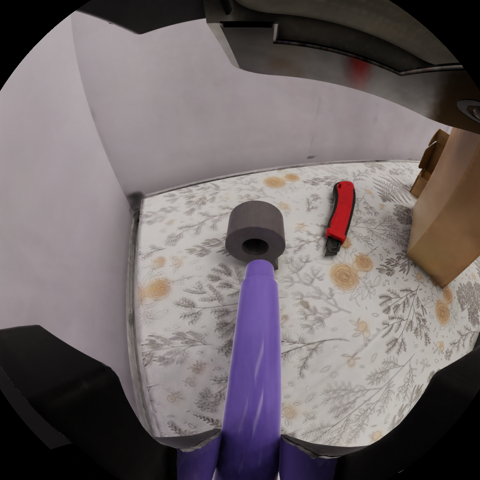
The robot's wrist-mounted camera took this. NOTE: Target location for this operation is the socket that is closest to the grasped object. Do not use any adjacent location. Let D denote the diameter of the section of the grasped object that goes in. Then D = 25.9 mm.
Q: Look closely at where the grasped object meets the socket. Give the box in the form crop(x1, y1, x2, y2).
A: crop(180, 210, 380, 410)
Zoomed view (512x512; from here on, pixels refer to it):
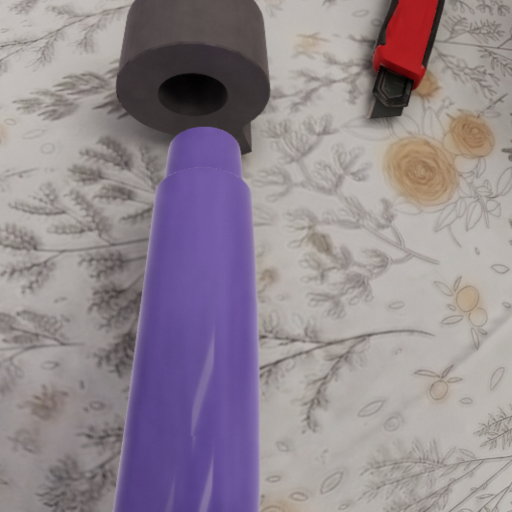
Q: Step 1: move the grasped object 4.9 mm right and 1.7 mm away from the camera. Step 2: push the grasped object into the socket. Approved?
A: No. That move goes the wrong way. Swing the grasped object's rear end 11° away from the camera, pivoting on its leading end. Move the grasped object 4.9 mm left and 1.7 mm away from the camera. Then slide it straight in.
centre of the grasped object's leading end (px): [204, 149]
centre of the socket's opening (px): [192, 95]
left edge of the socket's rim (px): [157, 94]
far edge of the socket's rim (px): [192, 116]
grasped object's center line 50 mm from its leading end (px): [200, 280]
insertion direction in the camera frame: [0.08, -0.77, 0.63]
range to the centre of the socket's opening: 18.8 cm
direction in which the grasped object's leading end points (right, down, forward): [0.09, -0.64, 0.76]
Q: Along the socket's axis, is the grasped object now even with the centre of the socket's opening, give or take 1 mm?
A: no
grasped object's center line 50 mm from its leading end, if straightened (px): [199, 291]
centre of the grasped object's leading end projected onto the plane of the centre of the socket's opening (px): [205, 93]
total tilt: 11°
